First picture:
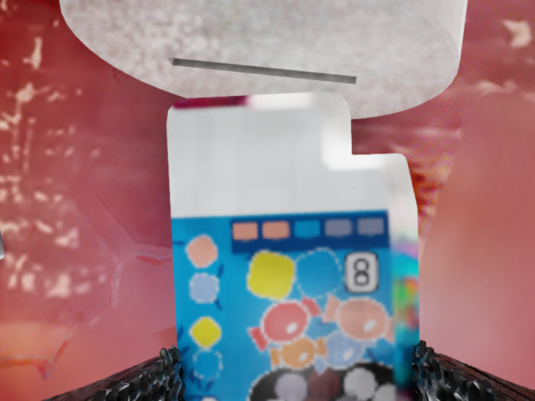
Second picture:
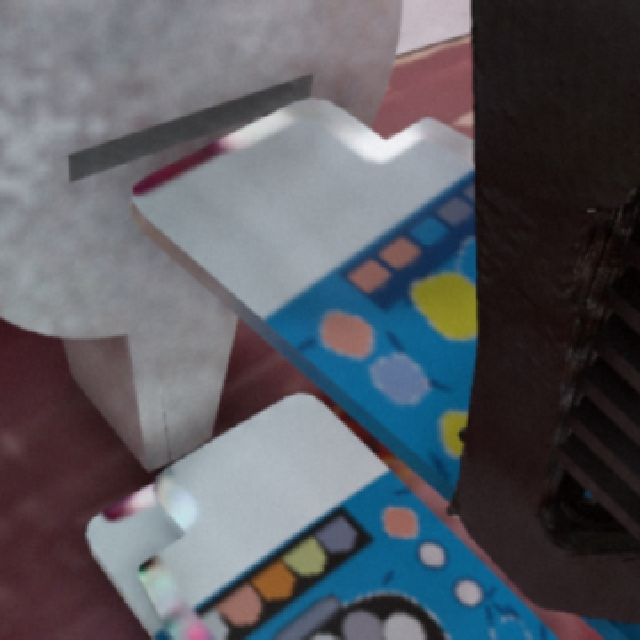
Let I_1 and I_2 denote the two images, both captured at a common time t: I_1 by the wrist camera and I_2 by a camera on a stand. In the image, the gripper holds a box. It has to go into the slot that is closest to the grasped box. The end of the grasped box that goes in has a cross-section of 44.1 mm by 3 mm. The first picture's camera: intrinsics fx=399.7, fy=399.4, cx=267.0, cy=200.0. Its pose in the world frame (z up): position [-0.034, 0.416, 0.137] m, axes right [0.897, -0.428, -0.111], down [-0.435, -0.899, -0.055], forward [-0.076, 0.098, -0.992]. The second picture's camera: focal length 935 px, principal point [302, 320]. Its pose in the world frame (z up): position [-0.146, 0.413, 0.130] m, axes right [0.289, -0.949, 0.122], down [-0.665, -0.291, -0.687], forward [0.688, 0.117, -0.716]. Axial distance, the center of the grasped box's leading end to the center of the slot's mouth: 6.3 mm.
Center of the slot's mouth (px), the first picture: [260, 70]
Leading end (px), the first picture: [255, 95]
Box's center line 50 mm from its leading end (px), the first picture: [264, 299]
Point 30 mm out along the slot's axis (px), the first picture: [242, 193]
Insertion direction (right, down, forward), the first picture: [0.14, -0.99, 0.04]
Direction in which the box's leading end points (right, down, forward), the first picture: [-0.04, -1.00, -0.07]
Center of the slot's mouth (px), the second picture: [200, 124]
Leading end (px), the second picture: [222, 143]
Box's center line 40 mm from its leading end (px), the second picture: [422, 302]
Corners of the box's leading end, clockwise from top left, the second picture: [125, 186], [308, 93], [304, 107], [123, 202]
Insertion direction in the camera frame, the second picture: [-0.63, -0.61, 0.48]
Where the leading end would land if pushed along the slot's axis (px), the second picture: [199, 122]
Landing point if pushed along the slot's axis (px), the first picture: [259, 70]
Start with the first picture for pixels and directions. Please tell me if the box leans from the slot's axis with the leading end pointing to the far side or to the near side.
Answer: Near side
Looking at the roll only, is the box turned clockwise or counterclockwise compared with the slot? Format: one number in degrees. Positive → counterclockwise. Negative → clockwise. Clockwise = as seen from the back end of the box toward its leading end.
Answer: -2
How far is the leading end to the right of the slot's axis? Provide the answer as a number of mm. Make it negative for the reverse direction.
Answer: -0.2
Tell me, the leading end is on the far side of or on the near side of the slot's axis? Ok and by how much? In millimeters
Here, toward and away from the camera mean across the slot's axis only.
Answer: Near side, 0.2 mm
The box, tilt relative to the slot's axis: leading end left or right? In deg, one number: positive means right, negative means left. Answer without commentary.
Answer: -11
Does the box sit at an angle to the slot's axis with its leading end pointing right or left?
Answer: Left
